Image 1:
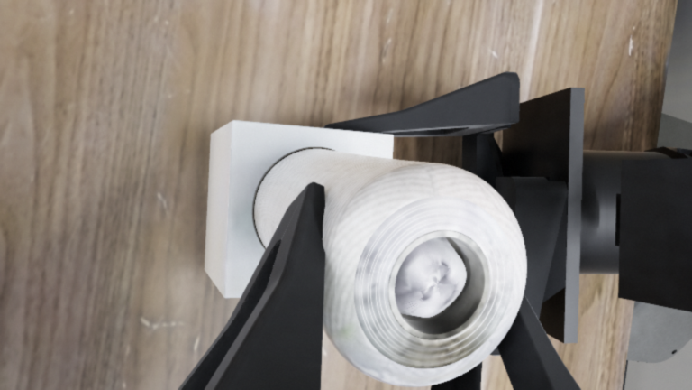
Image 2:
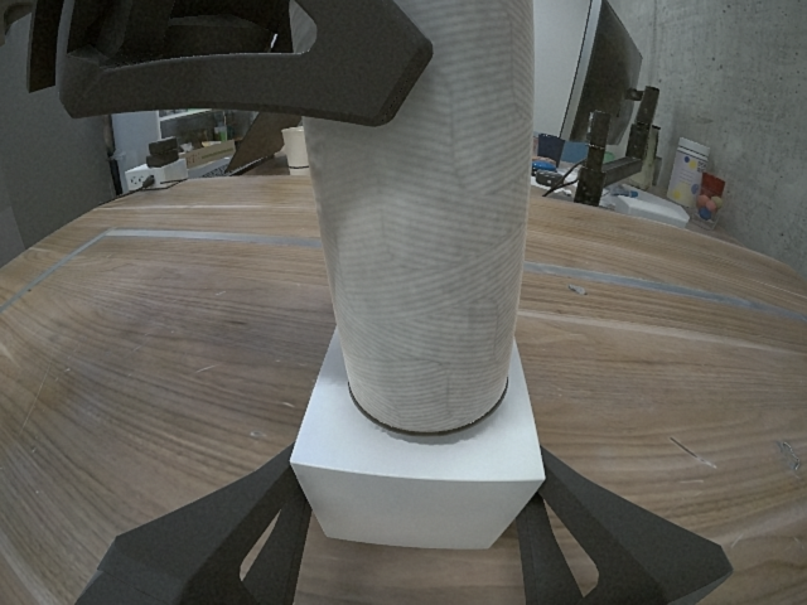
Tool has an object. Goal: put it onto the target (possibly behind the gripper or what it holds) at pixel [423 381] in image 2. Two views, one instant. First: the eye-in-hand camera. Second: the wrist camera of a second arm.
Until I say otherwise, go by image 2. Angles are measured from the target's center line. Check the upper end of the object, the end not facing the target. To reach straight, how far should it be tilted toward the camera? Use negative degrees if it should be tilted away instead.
2.5°
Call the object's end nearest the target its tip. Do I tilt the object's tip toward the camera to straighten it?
No.
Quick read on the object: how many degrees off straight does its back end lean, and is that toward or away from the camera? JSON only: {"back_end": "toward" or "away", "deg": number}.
{"back_end": "away", "deg": 2.5}
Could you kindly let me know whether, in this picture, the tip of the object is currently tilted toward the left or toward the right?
The tip is tilted toward the right.
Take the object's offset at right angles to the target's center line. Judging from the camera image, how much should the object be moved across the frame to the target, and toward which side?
1.0 mm toward the left
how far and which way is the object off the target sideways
1.0 mm right
